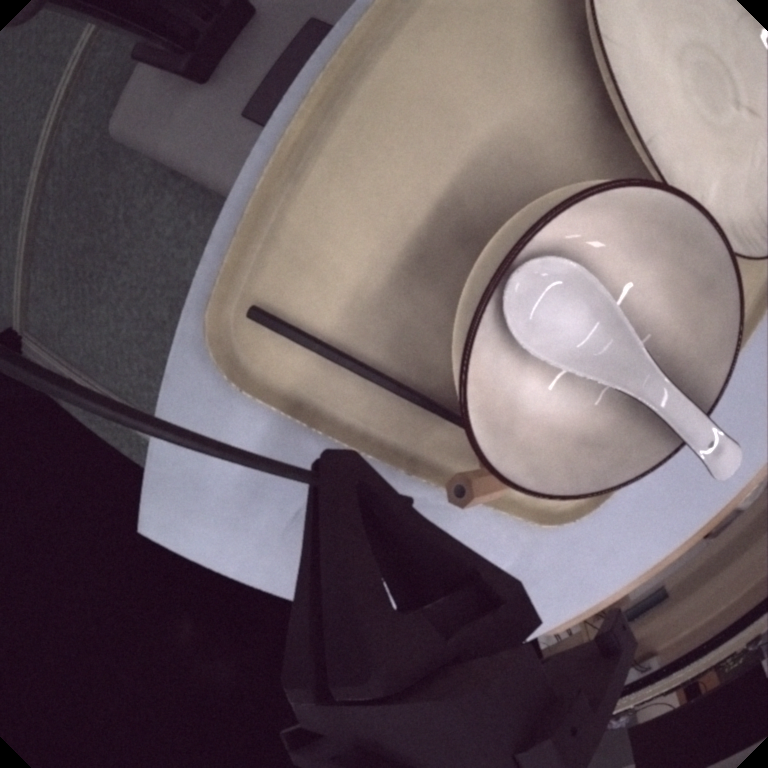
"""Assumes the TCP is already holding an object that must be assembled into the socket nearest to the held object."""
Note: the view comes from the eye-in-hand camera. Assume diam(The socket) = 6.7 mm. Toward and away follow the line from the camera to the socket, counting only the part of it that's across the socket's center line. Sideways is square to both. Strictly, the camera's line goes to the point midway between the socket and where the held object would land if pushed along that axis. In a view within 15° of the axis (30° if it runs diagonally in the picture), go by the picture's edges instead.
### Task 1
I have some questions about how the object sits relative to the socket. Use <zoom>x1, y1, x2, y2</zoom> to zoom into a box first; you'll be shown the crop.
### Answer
<zoom>390, 420, 500, 530</zoom>
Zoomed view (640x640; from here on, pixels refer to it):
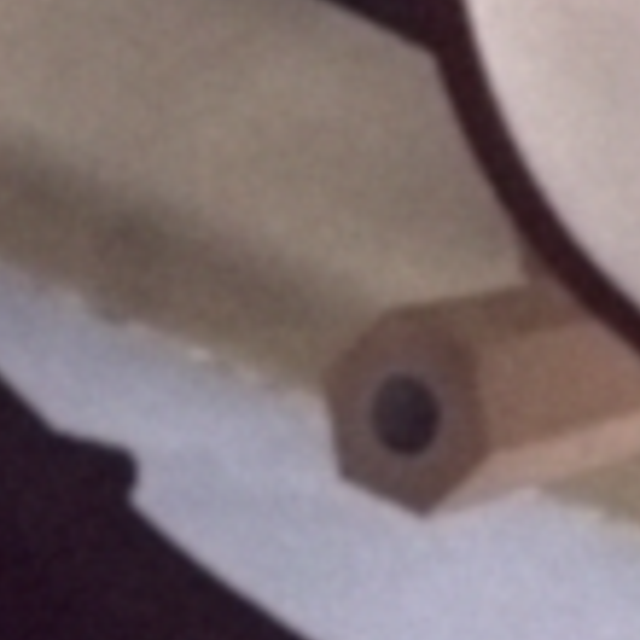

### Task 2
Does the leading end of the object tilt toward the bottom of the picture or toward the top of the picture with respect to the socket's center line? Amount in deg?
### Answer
Hard to tell from this view: somewhere between 14° up and 28° down. A closer look or another angle would help.

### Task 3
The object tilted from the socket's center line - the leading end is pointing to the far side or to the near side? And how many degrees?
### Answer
Hard to tell from this view: somewhere between 34° to the near side and 8° to the far side. A closer look or another angle would help.

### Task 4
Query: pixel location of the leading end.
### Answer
(124, 478)

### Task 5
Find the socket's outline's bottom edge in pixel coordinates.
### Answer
(413, 456)

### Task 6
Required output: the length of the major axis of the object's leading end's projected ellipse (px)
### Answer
65 px

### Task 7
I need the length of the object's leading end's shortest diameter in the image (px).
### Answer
43 px

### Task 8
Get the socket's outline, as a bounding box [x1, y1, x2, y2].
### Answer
[369, 373, 440, 457]

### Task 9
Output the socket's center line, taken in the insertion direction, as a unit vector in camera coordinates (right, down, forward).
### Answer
[0.71, 0.10, 0.69]

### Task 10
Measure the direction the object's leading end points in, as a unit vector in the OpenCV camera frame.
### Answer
[0.79, 0.36, 0.50]

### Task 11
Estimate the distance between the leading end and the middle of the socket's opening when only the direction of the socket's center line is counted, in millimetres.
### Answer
33.1 mm

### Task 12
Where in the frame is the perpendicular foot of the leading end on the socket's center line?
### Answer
(124, 479)

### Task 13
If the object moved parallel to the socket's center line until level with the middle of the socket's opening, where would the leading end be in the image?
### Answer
(404, 414)
